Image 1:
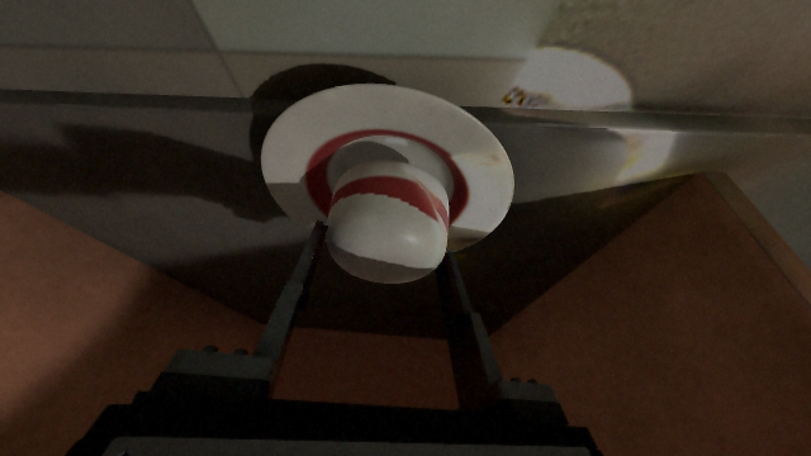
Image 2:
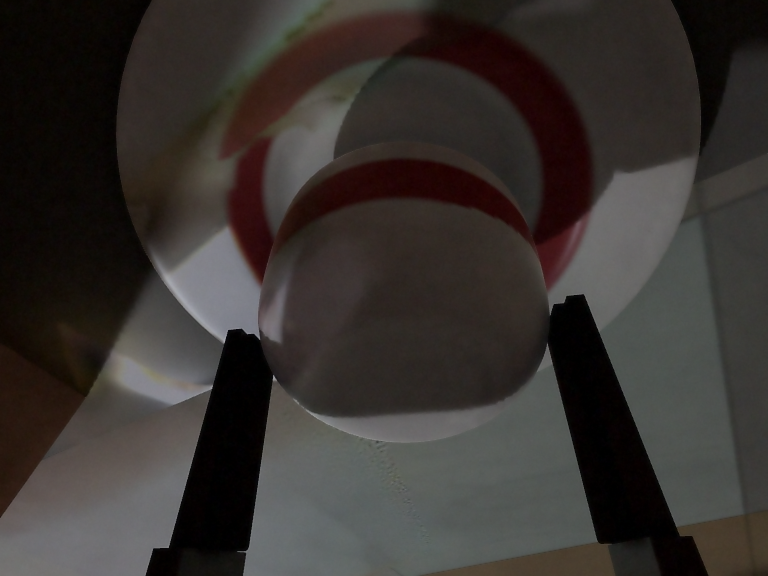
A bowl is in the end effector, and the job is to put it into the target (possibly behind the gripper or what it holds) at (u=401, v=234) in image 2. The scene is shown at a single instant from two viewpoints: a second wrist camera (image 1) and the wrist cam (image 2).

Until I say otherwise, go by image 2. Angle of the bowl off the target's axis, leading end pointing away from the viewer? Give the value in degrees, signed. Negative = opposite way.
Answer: -1
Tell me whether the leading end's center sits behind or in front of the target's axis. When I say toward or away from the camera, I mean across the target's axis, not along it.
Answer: Behind
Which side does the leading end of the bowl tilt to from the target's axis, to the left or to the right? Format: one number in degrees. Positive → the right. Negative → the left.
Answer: 1
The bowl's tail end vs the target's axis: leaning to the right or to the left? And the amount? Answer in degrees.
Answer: Left, 1 degree
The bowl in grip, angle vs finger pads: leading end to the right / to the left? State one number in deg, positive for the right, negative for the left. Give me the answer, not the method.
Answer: 0
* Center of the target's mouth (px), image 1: x=387, y=205
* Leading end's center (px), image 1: x=391, y=203
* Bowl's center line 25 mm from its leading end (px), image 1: x=388, y=233
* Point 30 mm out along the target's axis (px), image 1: x=382, y=241
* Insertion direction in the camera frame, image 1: [0.08, -0.83, 0.55]
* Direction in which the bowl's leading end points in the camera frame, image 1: [0.06, -0.83, 0.56]
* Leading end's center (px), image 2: x=402, y=260
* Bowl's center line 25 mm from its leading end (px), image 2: x=401, y=312
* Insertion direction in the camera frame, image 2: [0.02, -0.61, 0.79]
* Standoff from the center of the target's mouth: 0.003 m
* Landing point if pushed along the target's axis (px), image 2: x=402, y=255
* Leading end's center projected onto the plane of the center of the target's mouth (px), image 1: x=392, y=199
